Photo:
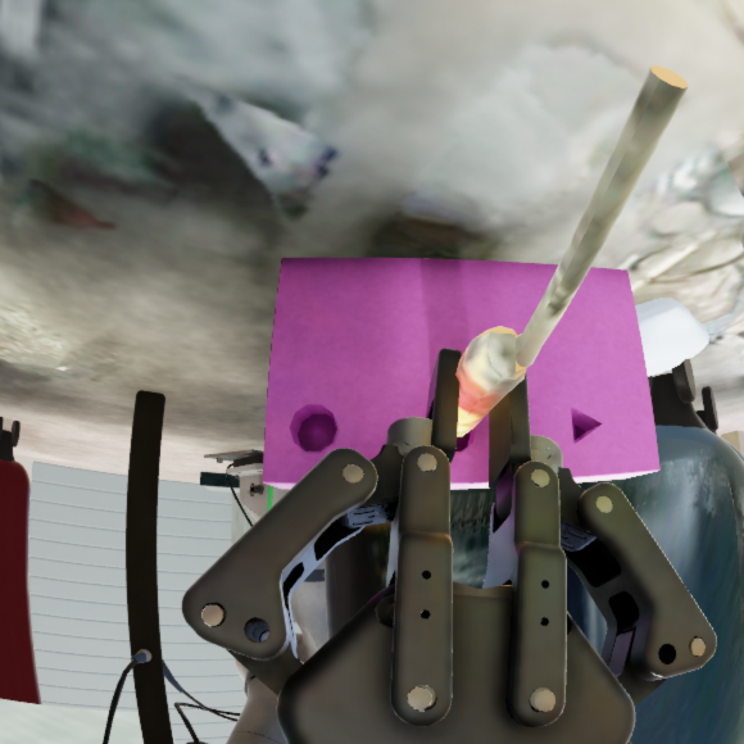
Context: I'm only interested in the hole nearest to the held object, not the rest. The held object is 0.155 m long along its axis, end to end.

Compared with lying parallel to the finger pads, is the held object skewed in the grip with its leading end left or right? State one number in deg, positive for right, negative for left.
+1
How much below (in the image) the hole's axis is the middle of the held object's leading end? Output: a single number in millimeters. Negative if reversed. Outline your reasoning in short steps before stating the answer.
Leading end at (454, 416), hole at (453, 427)
Gap along the axis ≈ 2.0 mm
Pushed straight in, it lands at (454, 417)
Its miss has a component of 11.0 px toward the top of the picture
Scale that way ≈ 2.39 px/mm
Offset = 11.0 / 2.39 = 4.6 mm
So: -4.6
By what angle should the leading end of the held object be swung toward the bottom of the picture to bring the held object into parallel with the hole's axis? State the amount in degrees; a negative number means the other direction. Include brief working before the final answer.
Leading end at (454, 416)
50 mm back along its center line: (482, 372)
If it were straight, that would be at (476, 380)
The difference has a component of 7.8 px toward the top of the picture
At about 3.11 px/mm, that's 7.8 / 3.11 = 2.5 mm
Its back end leans asin(2.5 / 50) = 3° that way, so its leading end points toward the bottom of the picture
So: -3
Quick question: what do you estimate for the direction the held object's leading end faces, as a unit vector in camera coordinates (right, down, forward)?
[-0.16, 0.37, 0.91]
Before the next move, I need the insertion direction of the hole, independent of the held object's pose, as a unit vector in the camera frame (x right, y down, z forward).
[-0.13, 0.32, 0.94]
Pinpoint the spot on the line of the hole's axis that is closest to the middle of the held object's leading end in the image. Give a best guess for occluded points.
(453, 427)
